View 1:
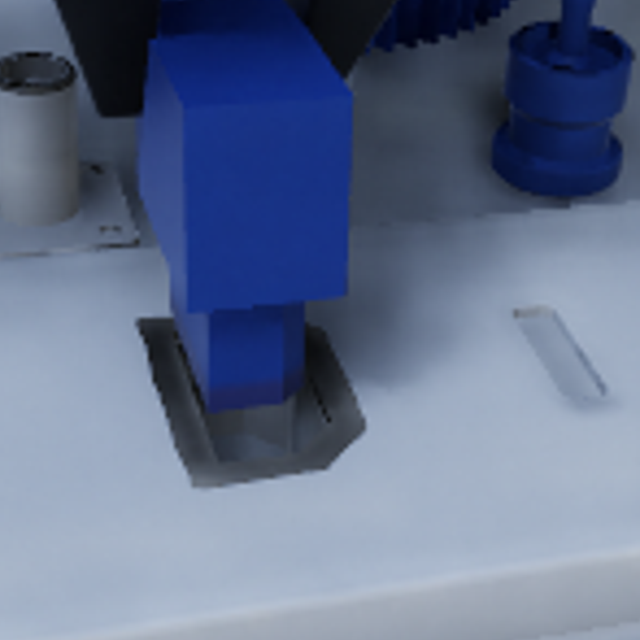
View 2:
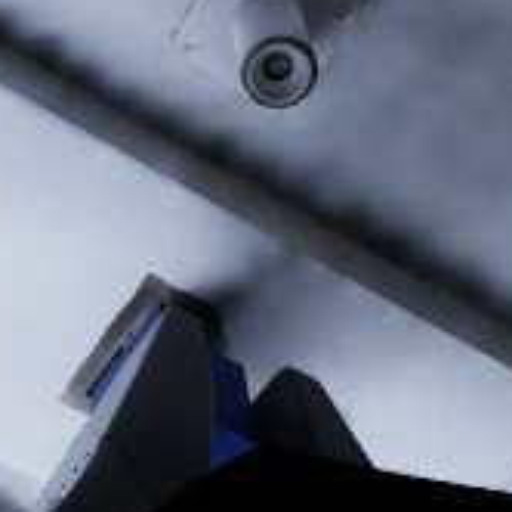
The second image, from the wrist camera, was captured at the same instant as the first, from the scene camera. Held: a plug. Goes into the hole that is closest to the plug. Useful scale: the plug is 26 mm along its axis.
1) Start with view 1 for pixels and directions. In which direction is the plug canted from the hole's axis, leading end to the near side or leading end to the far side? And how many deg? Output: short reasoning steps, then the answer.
Leading end at (236, 353)
20 mm back along its center line: (236, 127)
If it were straight, that would be at (241, 134)
The difference has a component of 7.7 px to the far side
At about 6.16 px/mm, that's 7.7 / 6.16 = 1.2 mm
Its tail end leans asin(1.2 / 20) = 3° that way, so its leading end points to the near side
So: 3 deg to the near side

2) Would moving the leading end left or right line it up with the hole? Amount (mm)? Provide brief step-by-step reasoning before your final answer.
Leading end at (236, 353), hole at (254, 387)
Gap along the axis ≈ 2.4 mm
Pushed straight in, it lands at (236, 377)
Its miss has a component of 18.2 px left
Scale that way ≈ 12.3 px/mm
Offset = 18.2 / 12.3 = 1.5 mm
So: 1.5 mm right

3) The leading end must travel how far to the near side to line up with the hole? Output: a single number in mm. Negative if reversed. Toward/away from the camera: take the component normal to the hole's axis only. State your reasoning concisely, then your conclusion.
View 1: leading end at (236, 353), hole at (254, 387)
View 2: leading end at (150, 361), hole at (151, 363)
Let g be the gap along the axis, d the offset away from view 1's camera, and s the offset to the right in view 1
s ≈ -1.5 mm
In view 1 it looks 2.8 mm out along the axis: 0.81 g + 0.58 d = 2.8
In view 2 it looks -0.2 mm out along the axis: 0.58 g - 0.55 d + 0.59 s = -0.2
Solving: g = 2.5 mm, d = 1.4 mm
So: +1.4
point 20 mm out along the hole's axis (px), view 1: (260, 172)
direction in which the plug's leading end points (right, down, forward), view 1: [-0.06, 0.86, 0.50]
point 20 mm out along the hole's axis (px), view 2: (153, 462)
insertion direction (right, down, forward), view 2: [0.01, -0.53, 0.85]
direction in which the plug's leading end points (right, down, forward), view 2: [-0.01, -0.48, 0.88]
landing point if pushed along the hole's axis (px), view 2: (150, 350)

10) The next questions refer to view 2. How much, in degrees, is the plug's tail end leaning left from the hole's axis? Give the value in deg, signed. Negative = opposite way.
-2

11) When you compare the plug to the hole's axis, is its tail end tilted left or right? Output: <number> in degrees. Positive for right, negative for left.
+2
